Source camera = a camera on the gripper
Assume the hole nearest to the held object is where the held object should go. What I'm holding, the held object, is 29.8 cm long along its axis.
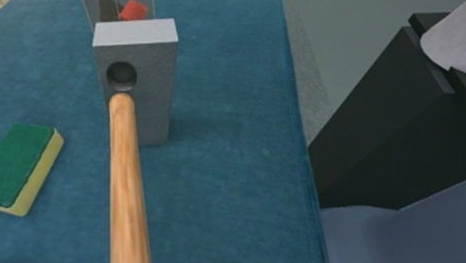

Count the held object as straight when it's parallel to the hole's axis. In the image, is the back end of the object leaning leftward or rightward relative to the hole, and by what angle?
Rightward, 3°
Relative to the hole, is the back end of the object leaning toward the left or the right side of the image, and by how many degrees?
Toward the right side, 3 degrees
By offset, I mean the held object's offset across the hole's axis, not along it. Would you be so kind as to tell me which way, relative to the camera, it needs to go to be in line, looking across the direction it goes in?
Toward the camera
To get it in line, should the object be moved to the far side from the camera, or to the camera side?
To the camera side, 11 mm.
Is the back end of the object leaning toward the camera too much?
Yes
